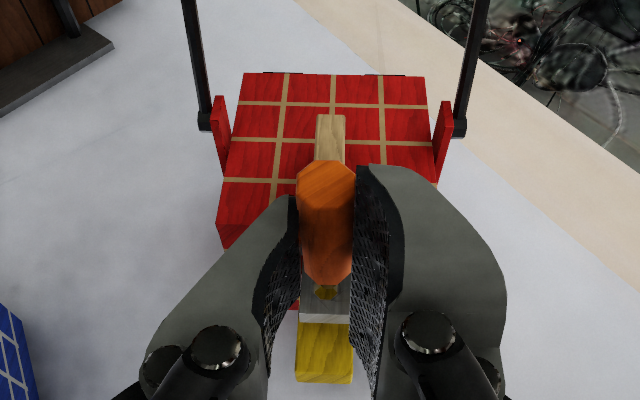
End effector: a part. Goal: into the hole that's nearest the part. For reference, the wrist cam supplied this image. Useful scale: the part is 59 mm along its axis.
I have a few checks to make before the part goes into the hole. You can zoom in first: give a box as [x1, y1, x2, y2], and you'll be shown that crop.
[280, 220, 380, 320]
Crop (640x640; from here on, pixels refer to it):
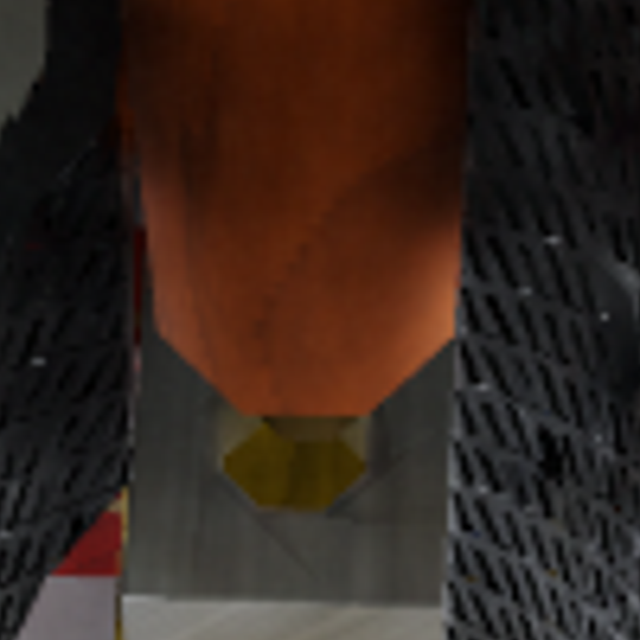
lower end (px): (309, 410)
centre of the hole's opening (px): (294, 432)
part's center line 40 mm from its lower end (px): (300, 24)
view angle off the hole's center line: 26°
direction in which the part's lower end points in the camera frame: [0.02, 0.51, 0.86]
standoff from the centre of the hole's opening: 2 mm
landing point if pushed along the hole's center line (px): (309, 432)
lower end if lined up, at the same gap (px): (294, 411)
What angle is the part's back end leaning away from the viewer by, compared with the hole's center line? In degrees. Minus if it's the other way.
-5
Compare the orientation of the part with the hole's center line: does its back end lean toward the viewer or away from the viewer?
toward
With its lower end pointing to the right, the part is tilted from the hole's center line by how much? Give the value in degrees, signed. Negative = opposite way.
+1
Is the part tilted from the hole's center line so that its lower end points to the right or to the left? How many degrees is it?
right, 1°
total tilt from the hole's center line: 5°
